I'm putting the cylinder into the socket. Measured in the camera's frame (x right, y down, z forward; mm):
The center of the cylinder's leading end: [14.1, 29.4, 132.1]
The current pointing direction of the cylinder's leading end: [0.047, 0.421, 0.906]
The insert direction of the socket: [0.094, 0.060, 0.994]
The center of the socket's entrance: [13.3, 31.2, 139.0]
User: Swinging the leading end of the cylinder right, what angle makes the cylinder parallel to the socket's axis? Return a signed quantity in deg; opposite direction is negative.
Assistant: 2
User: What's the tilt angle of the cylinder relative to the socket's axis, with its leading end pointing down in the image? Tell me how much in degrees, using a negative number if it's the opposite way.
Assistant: 21
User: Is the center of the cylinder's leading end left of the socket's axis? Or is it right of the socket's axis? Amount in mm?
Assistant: 1 mm right
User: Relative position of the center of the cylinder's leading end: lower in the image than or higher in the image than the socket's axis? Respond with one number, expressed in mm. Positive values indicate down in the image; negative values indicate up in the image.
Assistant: -1
